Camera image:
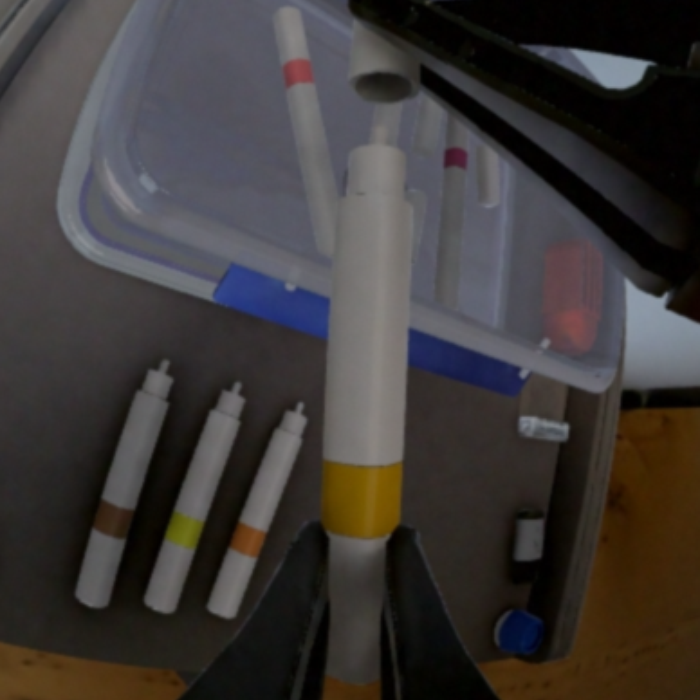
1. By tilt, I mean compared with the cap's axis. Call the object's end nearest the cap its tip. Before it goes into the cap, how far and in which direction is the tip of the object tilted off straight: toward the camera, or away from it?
3° toward the camera
